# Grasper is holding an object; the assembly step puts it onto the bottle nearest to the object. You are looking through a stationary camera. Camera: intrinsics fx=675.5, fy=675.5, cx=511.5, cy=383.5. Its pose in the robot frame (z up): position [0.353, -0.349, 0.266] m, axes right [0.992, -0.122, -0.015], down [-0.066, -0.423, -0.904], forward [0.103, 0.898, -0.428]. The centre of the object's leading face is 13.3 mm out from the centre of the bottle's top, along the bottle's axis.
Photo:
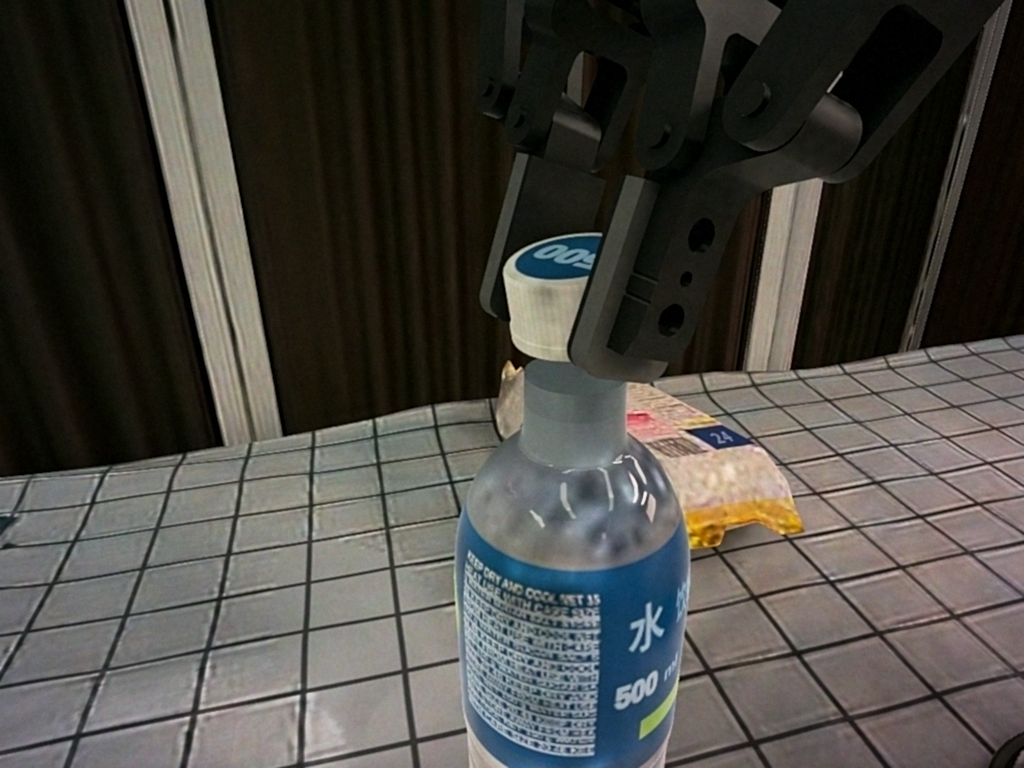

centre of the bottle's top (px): [575, 372]
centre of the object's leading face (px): [580, 327]
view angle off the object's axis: 63°
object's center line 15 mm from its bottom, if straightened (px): [582, 262]
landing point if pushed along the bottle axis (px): [578, 380]
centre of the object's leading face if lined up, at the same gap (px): [577, 320]

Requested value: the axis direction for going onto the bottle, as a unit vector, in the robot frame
[0.00, 0.00, -1.00]

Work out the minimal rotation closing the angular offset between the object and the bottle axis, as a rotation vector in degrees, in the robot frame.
[-4, 9, 0]

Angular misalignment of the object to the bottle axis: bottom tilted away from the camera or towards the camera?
away

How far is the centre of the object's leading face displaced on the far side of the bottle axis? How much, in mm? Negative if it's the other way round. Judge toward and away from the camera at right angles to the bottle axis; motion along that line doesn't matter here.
-4.8

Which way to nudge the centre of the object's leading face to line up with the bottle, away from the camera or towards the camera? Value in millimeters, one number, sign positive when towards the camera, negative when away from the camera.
-4.8
